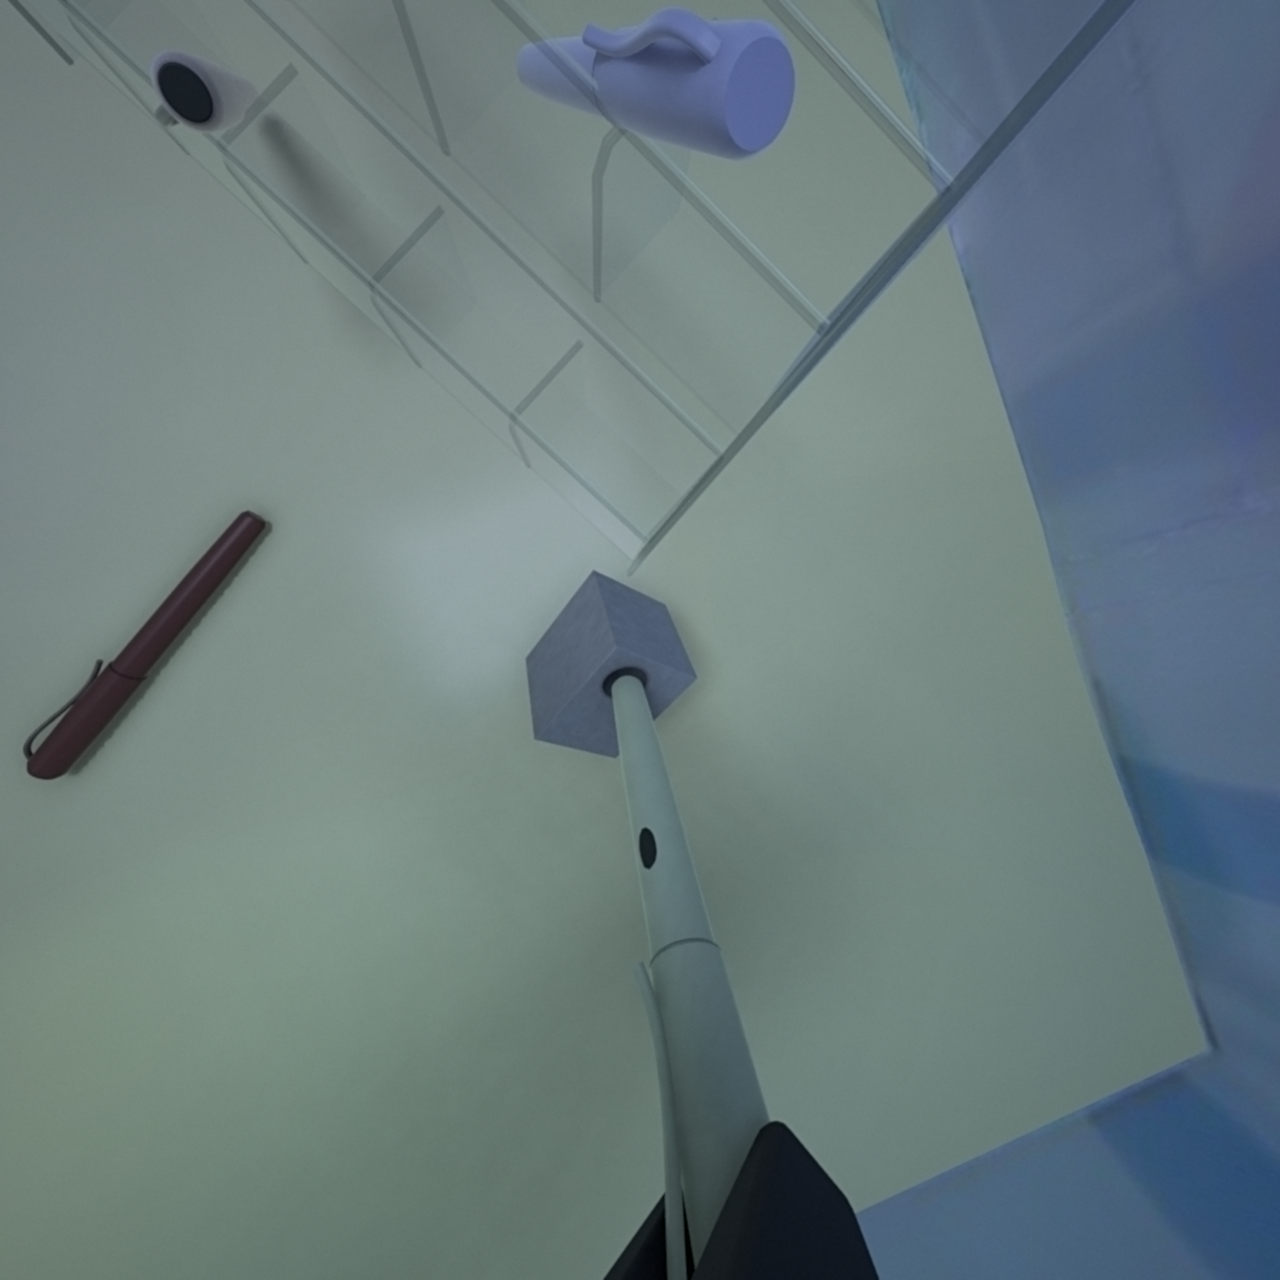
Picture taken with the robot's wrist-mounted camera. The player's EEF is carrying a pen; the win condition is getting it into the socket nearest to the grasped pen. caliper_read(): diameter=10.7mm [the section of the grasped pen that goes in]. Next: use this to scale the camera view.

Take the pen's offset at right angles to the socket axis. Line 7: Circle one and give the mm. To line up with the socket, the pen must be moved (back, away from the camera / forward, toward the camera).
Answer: Back, away from the camera, 2.1 mm
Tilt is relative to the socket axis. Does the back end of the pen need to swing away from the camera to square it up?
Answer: Yes
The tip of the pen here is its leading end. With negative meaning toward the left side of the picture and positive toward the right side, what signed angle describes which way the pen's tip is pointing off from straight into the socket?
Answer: +3°
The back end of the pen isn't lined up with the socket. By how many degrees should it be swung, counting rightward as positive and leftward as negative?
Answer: +3°
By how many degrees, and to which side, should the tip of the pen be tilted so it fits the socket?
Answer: 3° to the left
